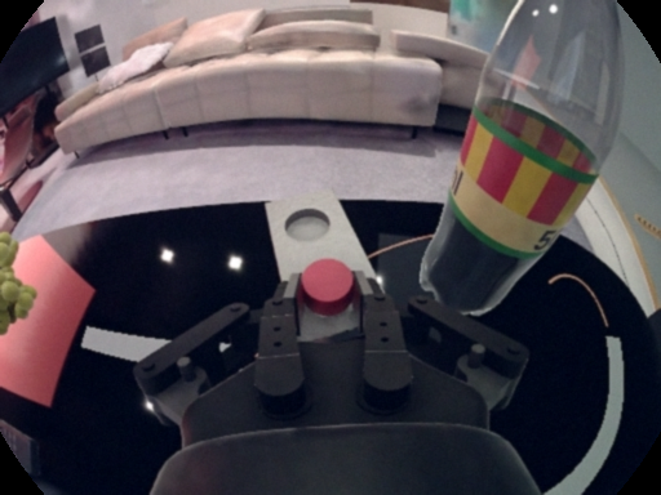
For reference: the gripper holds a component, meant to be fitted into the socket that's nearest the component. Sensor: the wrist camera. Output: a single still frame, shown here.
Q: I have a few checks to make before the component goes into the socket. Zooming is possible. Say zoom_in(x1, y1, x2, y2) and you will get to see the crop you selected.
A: zoom_in(280, 240, 410, 370)
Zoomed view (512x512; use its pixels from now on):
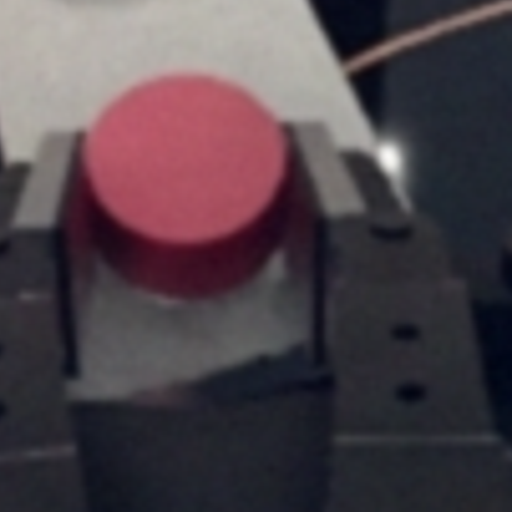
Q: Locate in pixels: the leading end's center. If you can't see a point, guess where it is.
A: (187, 208)
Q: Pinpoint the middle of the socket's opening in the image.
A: (203, 208)
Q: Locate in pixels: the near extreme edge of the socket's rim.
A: (208, 309)
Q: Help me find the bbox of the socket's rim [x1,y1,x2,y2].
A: [93, 117, 312, 309]
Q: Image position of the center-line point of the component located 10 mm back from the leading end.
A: (186, 175)
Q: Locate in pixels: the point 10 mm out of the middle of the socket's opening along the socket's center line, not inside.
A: (202, 177)
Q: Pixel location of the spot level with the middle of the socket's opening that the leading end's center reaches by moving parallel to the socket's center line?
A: (189, 241)
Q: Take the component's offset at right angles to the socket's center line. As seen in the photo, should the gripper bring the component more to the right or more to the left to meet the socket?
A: It should bring it more to the right.
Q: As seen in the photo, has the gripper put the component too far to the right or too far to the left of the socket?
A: It has put it too far to the left.
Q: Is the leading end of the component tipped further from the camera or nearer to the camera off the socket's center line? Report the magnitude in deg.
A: 1 degree further
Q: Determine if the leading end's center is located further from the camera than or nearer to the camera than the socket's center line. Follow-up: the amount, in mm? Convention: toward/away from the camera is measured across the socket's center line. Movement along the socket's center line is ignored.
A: 6 mm nearer
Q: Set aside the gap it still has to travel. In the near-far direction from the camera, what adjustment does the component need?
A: Move it farther from the camera.
